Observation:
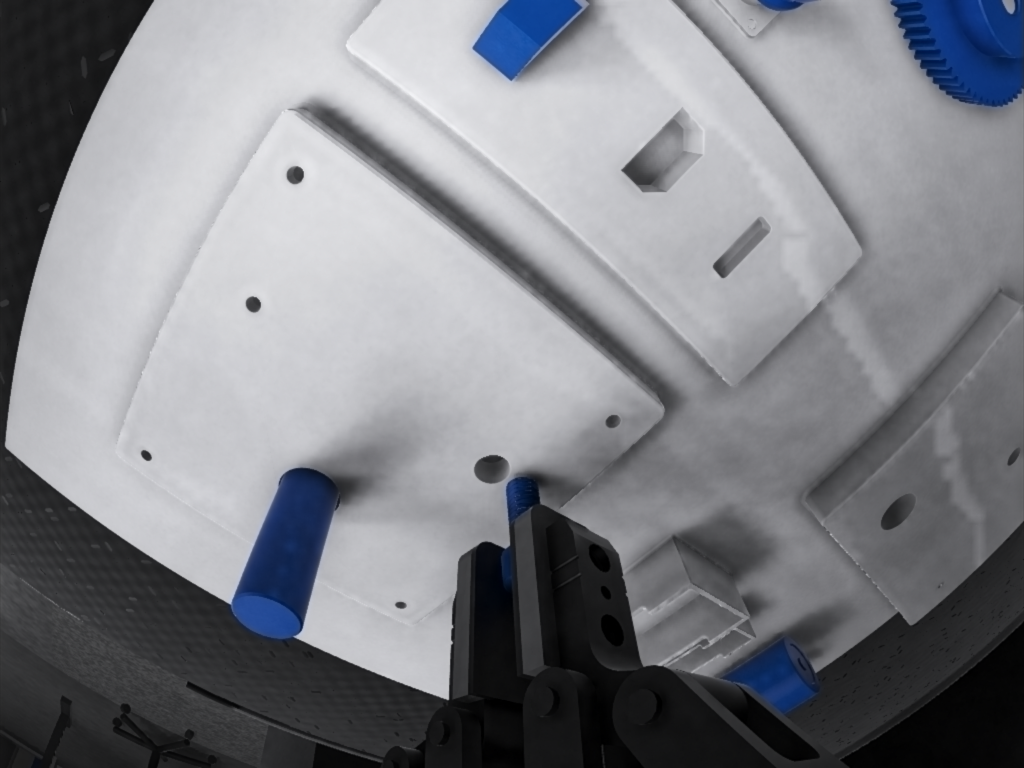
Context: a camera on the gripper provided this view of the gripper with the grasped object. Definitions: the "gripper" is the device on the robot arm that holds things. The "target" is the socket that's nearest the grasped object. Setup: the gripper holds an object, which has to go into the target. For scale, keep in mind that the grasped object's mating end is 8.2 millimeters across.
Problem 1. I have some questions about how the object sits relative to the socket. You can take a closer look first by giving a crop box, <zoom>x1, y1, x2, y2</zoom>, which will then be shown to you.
<zoom>410, 400, 580, 570</zoom>
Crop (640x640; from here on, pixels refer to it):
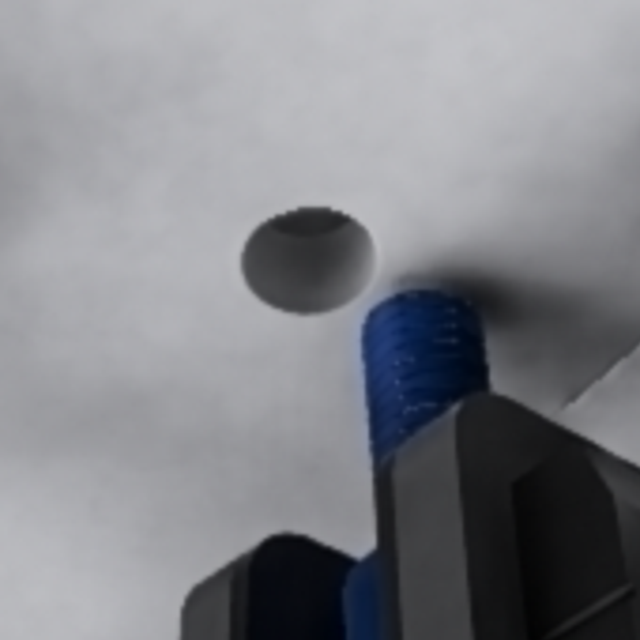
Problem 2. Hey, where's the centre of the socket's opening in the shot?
(310, 263)
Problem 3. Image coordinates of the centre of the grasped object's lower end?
(421, 324)
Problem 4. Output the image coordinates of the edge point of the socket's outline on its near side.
(304, 209)
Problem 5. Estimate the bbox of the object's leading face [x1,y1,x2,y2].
[359, 285, 482, 362]
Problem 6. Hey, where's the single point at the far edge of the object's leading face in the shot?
(423, 362)
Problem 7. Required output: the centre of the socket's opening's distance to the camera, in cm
13.1 cm
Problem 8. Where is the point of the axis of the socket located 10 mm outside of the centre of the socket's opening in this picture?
(316, 361)
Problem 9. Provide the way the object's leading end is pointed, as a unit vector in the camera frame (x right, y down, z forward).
[-0.07, -0.64, 0.77]
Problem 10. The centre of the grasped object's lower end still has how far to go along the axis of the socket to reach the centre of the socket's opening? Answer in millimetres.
1.5 mm
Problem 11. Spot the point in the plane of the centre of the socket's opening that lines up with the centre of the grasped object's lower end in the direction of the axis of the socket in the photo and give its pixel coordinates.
(419, 310)
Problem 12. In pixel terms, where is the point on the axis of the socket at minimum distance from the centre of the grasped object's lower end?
(311, 277)
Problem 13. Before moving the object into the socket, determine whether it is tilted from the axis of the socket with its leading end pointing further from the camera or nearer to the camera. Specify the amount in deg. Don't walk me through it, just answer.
nearer, 11.3°
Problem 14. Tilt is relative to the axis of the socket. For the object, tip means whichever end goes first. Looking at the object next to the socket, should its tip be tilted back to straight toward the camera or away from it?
Its tip should be tilted back away from the camera.
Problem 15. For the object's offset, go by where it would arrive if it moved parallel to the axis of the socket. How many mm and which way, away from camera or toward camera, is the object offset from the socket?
5.0 mm away from the camera.
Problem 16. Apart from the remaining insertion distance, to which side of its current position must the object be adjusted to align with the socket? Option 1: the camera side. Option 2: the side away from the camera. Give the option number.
1
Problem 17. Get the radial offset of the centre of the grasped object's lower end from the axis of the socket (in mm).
8.6 mm
